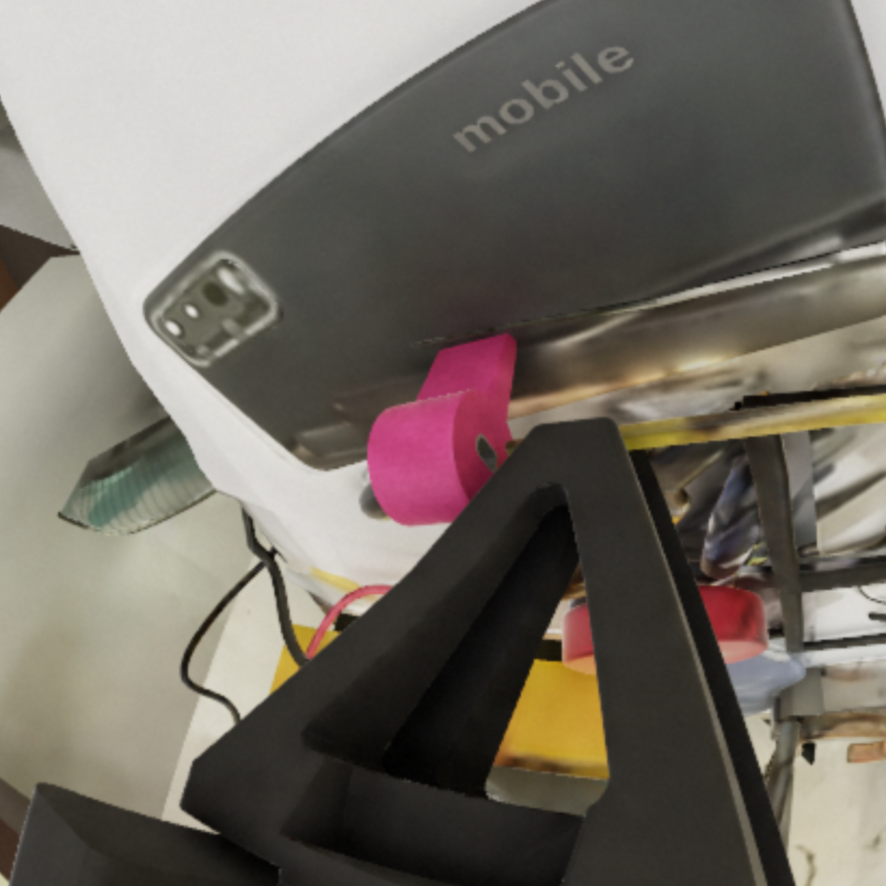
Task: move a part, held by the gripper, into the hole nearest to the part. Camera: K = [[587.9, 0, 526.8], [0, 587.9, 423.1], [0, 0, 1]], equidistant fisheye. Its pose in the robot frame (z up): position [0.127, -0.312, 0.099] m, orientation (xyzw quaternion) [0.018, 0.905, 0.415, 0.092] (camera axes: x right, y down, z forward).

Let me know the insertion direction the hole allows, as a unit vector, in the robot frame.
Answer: [0.95, 0.31, 0.00]

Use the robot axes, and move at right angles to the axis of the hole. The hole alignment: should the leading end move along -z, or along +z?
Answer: +z

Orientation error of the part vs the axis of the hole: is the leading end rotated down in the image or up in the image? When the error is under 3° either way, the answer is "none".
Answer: none

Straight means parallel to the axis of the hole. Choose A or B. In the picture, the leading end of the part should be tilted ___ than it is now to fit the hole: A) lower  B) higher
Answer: A

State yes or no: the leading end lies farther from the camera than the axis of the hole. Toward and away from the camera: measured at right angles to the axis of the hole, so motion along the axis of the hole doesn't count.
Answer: yes

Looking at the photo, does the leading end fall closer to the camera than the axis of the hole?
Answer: no

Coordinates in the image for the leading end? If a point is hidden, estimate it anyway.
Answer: [510, 452]

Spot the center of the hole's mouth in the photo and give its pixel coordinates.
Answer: [487, 453]

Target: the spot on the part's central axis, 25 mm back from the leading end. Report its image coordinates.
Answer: [647, 436]

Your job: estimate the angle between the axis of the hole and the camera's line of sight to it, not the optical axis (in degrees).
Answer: 62

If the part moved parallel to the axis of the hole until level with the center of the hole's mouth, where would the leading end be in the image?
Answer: [502, 453]

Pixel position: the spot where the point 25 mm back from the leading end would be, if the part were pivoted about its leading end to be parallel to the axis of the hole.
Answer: [647, 430]
